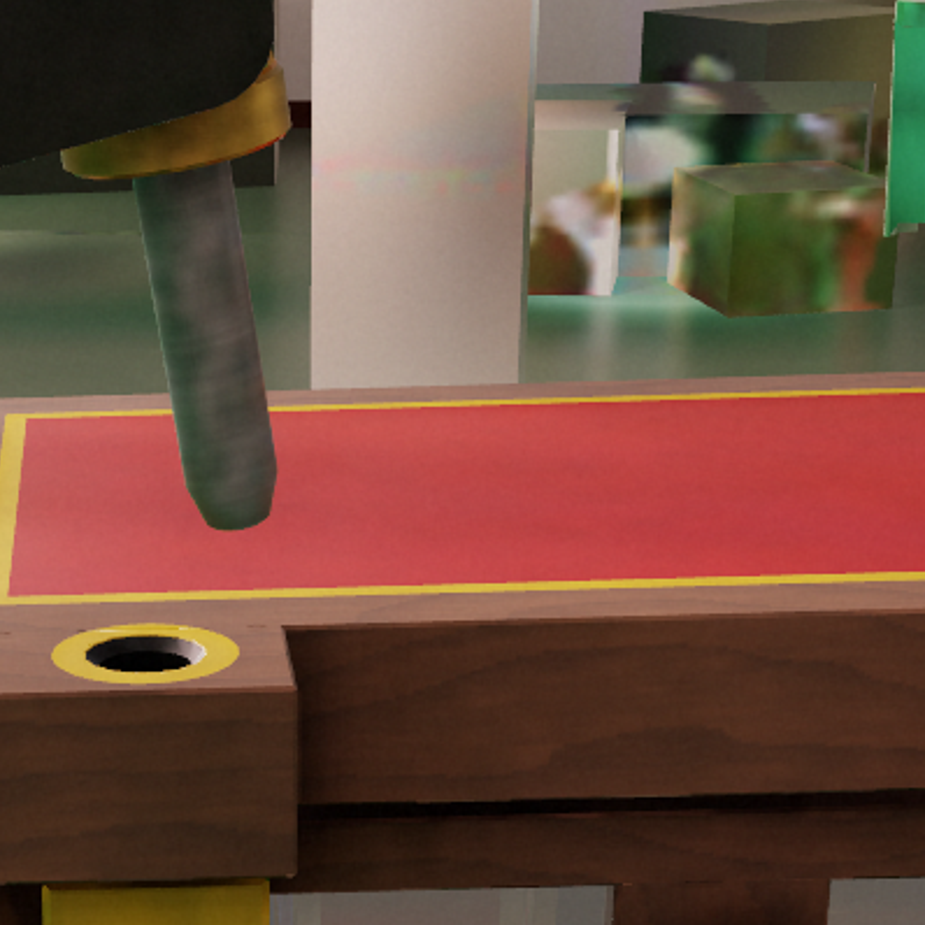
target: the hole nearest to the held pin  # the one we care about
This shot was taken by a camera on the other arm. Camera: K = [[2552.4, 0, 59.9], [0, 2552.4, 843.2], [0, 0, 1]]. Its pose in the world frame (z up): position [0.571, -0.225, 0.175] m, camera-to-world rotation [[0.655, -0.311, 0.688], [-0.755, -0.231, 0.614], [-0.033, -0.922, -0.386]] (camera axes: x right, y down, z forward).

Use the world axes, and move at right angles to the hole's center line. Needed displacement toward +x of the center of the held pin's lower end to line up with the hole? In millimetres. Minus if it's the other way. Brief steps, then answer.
Move to the right ≈ -6.4 mm, along [0.62, -0.78, 0.00]
Move away from the viewer ≈ 8.3 mm, along [0.78, 0.62, 0.00]
x: -6.4 × 0.62 + 8.3 × 0.78 = 2.5 mm
Answer: 2.5
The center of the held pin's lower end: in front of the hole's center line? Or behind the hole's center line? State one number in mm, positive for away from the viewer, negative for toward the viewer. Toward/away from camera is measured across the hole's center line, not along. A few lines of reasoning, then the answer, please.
Leading end at [238, 521], hole at [145, 652]
Gap along the axis ≈ 11.6 mm
Pushed straight in, it lands at [239, 691]
Its miss has a component of 39.7 px toward the viewer
Scale that way ≈ 4.79 px/mm
Offset = 39.7 / 4.79 = 8.3 mm
Answer: -8.3
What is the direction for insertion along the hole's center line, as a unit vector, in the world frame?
[0.00, 0.00, -1.00]
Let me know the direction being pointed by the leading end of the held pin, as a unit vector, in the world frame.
[0.14, -0.08, -0.99]
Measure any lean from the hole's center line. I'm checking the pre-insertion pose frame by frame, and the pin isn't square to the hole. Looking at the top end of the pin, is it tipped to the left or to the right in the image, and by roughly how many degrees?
To the left, about 9°
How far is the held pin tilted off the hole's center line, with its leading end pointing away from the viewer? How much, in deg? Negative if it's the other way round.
3
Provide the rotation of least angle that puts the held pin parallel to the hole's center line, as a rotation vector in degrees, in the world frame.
[5, 8, 0]
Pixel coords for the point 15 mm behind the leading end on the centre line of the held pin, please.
[201, 294]
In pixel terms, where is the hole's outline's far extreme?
[145, 636]
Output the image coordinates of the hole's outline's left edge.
[92, 653]
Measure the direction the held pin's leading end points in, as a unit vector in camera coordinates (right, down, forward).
[0.18, 0.89, 0.43]
